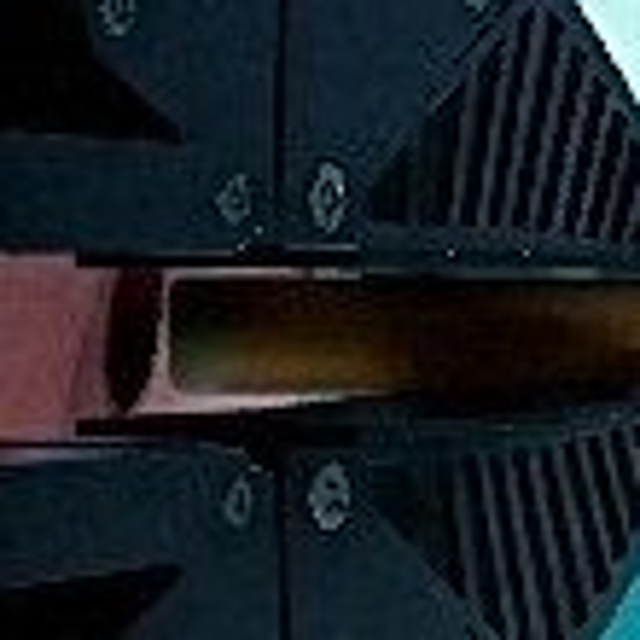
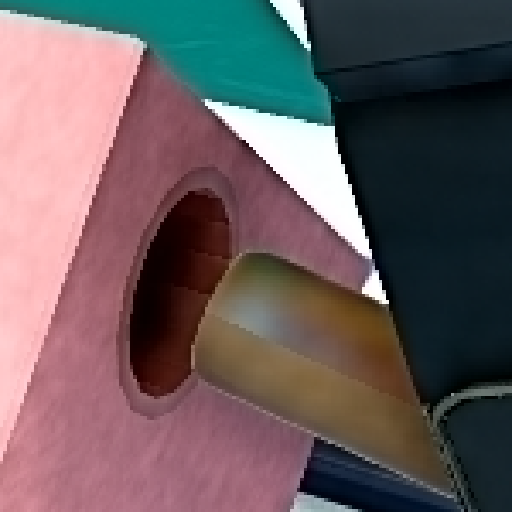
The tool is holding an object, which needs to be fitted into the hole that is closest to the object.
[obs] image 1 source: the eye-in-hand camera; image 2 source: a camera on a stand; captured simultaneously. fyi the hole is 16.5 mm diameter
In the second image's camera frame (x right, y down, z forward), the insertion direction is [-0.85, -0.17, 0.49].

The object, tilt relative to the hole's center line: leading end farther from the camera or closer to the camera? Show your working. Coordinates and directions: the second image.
If it were straight, the object would be seen about 67° from end-on
It's seen about 79° from end-on
Its tail end leans 79 - 67 = 12° farther from the camera, so its leading end points closer to the camera
Answer: closer

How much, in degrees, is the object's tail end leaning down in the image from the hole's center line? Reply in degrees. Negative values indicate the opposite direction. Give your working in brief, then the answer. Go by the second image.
Leading end at (216, 308)
10 mm back along its center line: (335, 363)
If it were straight, that would be at (337, 340)
The difference has a component of 23.1 px down in the image
At about 13.47 px/mm, that's 23.1 / 13.47 = 1.7 mm
Its tail end leans asin(1.7 / 10) = 10° that way, so its leading end points up in the image
Answer: 10
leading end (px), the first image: (168, 336)
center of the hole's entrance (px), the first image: (135, 323)
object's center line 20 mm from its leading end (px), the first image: (376, 335)
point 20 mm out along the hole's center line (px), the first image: (336, 352)
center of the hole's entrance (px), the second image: (182, 293)
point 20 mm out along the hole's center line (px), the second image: (424, 356)
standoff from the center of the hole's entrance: 3.4 mm
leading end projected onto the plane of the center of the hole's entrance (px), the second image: (177, 298)
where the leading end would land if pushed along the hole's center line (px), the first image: (135, 331)

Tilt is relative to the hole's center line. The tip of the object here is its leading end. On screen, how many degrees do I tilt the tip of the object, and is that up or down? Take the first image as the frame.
8°, up

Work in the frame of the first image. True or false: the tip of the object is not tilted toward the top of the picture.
True
